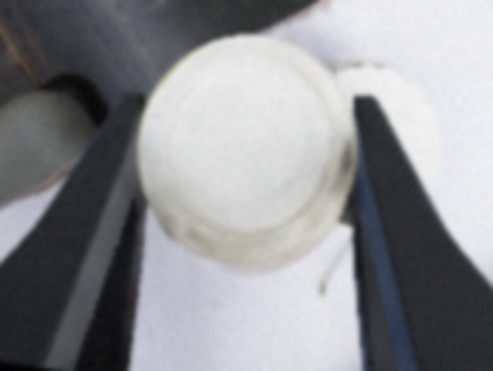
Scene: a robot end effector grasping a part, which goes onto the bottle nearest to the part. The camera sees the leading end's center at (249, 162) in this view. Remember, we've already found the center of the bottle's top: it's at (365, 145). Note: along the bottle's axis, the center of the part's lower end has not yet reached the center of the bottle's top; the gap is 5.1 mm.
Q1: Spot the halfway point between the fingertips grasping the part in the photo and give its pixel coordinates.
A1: (249, 118)
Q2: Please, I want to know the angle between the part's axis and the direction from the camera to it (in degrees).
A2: 11.1
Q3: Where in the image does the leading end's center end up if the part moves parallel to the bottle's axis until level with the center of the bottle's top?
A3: (249, 159)
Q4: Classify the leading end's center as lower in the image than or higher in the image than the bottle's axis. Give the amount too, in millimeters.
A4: 2.1 mm lower
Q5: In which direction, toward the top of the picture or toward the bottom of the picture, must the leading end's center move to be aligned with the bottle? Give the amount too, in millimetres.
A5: 2.1 mm up
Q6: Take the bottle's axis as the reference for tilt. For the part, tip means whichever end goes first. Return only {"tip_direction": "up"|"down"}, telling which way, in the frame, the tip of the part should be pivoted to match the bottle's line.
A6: {"tip_direction": "up"}
